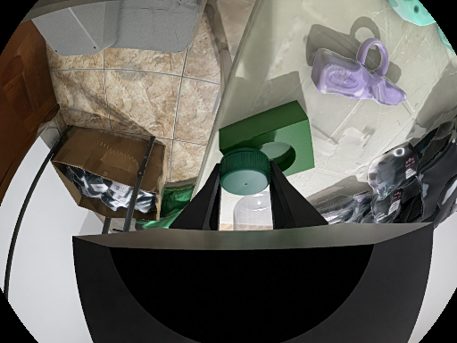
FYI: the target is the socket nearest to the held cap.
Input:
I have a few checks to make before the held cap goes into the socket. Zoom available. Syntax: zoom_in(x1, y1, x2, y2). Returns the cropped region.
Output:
zoom_in(160, 100, 320, 260)
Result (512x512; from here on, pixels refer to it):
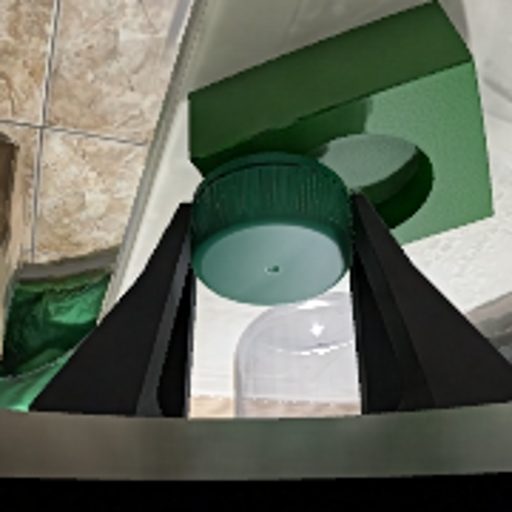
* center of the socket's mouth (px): (355, 194)
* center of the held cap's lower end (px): (270, 209)
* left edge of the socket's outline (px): (275, 210)
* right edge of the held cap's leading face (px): (349, 197)
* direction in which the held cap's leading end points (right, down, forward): [0.02, -0.79, 0.61]
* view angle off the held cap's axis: 51°
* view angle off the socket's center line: 51°
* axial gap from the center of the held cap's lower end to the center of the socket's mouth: 3 mm
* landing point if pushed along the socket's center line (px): (269, 202)
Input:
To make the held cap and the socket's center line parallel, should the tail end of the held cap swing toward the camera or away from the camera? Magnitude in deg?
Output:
1° away
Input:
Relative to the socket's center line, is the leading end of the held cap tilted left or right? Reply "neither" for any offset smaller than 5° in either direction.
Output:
neither
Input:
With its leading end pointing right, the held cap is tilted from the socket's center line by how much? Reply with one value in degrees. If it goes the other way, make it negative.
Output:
4
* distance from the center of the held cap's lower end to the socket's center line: 24 mm
